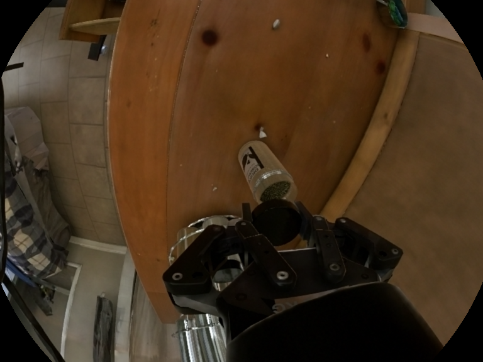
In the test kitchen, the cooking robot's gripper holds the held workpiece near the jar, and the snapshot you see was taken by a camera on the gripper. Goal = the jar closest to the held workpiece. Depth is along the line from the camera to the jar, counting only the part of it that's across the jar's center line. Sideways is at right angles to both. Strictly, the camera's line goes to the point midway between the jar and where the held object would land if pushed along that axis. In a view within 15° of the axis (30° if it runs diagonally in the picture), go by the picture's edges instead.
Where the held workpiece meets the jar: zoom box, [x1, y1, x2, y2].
[190, 150, 300, 260]
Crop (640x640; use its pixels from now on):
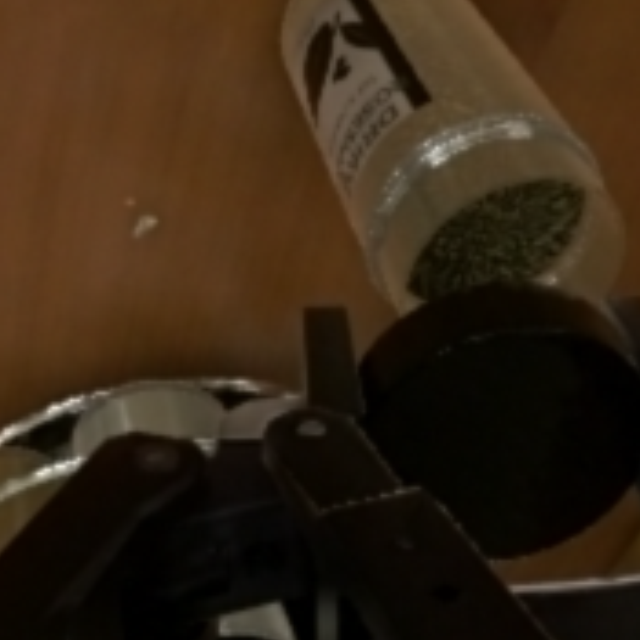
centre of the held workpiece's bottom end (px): [490, 405]
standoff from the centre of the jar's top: 18.0 mm

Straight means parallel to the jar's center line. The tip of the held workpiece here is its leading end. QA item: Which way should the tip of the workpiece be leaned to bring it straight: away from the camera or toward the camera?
The tip should be leaned 12° toward the camera.

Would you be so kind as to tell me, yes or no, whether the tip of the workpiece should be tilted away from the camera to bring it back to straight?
No
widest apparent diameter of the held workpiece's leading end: 294 px
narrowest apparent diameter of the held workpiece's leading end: 222 px

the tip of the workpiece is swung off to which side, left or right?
right

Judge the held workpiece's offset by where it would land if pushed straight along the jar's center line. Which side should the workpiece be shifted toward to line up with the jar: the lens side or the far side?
the lens side

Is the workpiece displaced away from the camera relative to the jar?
Yes
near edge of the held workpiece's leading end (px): [433, 296]
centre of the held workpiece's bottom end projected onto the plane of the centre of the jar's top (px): [453, 326]
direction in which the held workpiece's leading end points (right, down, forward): [-0.05, -0.44, 0.90]
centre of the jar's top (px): [515, 275]

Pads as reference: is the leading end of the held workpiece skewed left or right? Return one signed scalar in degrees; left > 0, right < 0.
2
